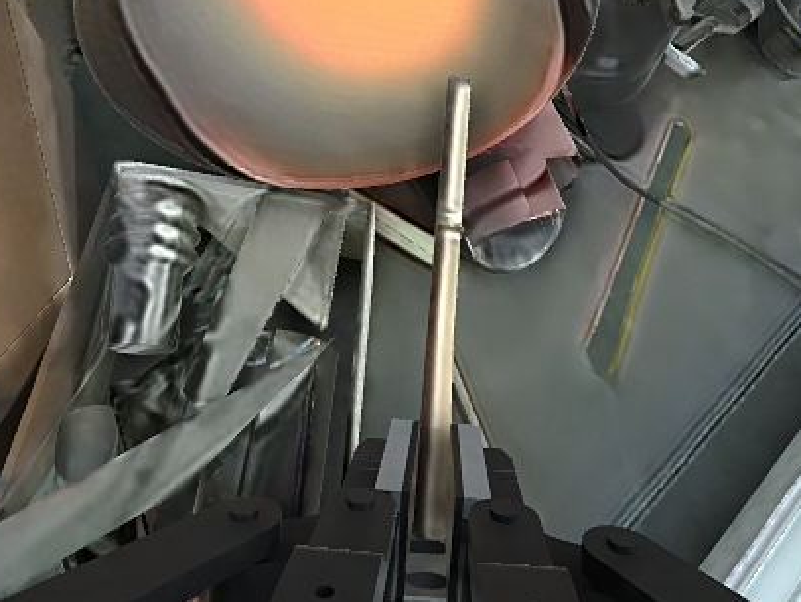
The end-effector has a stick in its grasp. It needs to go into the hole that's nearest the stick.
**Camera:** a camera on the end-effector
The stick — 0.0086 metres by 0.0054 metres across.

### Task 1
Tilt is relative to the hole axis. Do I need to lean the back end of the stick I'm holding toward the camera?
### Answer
Yes.
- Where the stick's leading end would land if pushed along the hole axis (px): (428, 549)
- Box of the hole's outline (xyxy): [396, 539, 447, 553]
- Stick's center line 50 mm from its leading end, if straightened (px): (443, 323)
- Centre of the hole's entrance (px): (421, 546)
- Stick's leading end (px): (429, 537)
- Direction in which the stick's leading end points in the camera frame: [-0.07, 0.98, -0.17]
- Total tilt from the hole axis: 4°
